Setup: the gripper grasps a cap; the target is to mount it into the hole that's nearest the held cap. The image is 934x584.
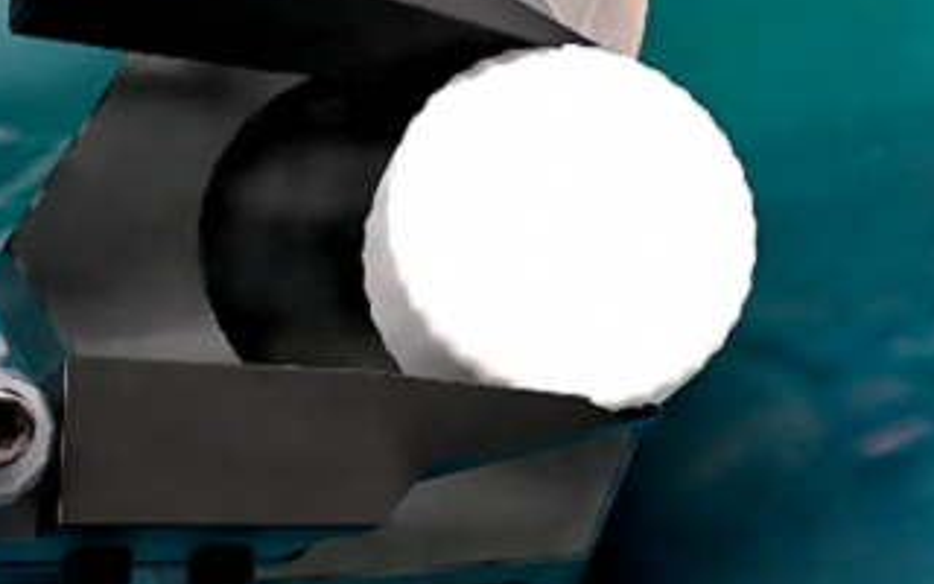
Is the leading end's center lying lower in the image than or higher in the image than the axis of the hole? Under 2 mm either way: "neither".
Lower
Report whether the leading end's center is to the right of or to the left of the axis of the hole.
Right
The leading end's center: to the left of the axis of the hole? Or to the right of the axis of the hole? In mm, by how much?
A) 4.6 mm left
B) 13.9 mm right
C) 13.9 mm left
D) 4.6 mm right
B
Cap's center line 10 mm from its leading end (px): (566, 232)
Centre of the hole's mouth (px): (388, 244)
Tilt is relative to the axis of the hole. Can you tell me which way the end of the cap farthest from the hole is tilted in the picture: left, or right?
Left
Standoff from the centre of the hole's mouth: 8.4 mm
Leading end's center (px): (542, 262)
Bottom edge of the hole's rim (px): (374, 434)
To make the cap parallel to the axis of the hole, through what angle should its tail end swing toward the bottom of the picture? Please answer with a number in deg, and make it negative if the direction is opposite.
0.2
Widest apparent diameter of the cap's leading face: 361 px
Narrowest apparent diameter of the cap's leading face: 338 px
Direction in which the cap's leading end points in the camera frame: [-0.29, 0.44, 0.85]
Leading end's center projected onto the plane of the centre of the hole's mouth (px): (513, 284)
